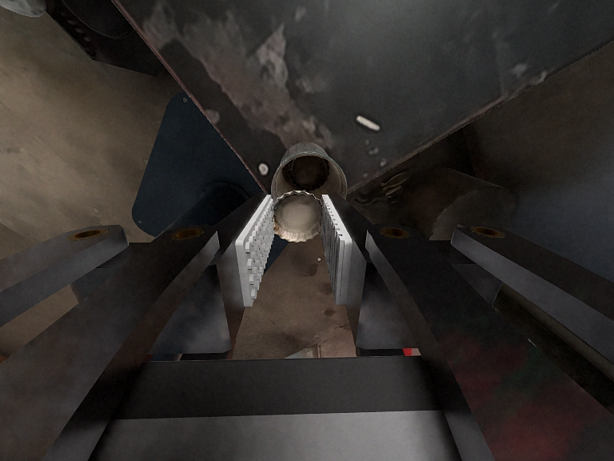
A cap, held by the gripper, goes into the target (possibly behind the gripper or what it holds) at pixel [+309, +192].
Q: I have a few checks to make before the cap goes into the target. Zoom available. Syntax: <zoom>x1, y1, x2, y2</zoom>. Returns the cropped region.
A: <zoom>230, 100, 400, 270</zoom>
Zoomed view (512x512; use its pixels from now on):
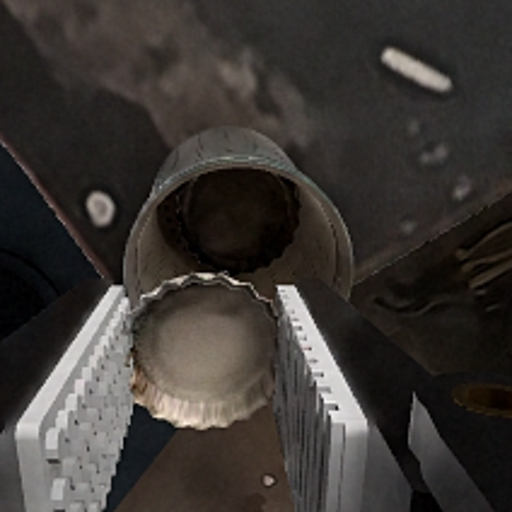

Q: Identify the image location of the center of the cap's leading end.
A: (203, 340)

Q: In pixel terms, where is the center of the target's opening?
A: (239, 280)

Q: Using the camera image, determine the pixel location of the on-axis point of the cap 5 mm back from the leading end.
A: (203, 355)

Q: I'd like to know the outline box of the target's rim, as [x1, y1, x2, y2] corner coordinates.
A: [127, 163, 349, 378]

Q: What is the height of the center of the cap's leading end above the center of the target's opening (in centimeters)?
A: 0.13 cm

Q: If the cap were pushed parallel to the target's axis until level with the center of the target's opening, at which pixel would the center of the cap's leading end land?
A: (203, 337)

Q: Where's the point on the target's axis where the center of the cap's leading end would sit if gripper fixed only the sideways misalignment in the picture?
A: (239, 282)

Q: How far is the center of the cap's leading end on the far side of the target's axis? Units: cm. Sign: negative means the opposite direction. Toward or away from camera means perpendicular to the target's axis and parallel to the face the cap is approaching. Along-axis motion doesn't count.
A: 0.98

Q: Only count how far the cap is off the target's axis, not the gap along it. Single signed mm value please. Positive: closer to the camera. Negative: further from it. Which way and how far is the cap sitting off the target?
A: -9.8

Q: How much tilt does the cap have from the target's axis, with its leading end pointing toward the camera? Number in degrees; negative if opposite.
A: 5

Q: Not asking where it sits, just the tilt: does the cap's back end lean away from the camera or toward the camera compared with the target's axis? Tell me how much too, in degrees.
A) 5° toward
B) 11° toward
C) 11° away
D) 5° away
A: D
